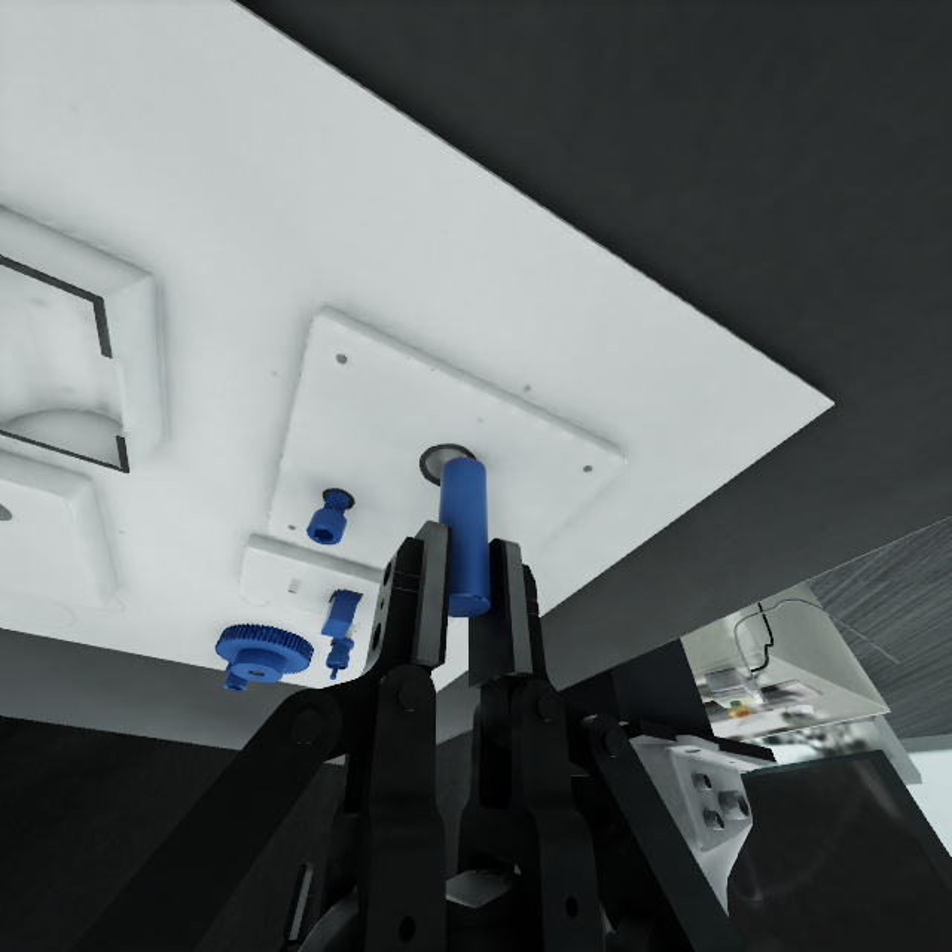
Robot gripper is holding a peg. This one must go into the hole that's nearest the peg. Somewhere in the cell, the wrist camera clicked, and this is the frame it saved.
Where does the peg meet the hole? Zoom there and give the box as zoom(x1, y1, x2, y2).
zoom(350, 380, 620, 650)
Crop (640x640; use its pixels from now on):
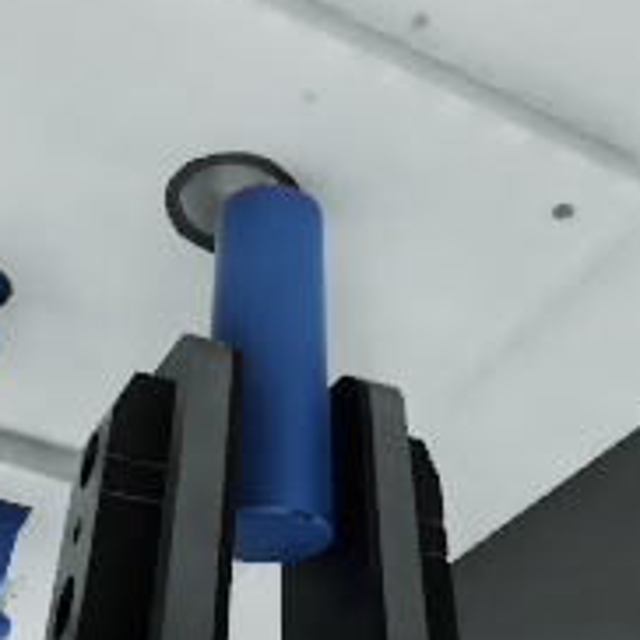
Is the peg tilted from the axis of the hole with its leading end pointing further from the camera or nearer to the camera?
Nearer
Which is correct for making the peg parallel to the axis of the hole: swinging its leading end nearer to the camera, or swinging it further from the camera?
Further
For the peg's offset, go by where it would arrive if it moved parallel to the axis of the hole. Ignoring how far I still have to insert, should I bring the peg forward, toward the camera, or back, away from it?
I should bring it back.
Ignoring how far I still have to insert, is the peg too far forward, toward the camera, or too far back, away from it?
It's too far forward.
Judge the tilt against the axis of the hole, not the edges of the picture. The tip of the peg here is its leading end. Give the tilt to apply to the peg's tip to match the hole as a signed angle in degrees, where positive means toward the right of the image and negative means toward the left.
+3°
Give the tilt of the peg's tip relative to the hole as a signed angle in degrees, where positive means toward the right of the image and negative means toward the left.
-3°
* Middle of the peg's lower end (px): [270, 217]
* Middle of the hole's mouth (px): [234, 206]
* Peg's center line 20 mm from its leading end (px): [268, 327]
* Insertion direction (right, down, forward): [0.03, -0.69, 0.73]
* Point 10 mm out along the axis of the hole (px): [229, 252]
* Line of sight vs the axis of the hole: 42 degrees
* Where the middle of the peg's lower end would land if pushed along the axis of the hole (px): [272, 201]
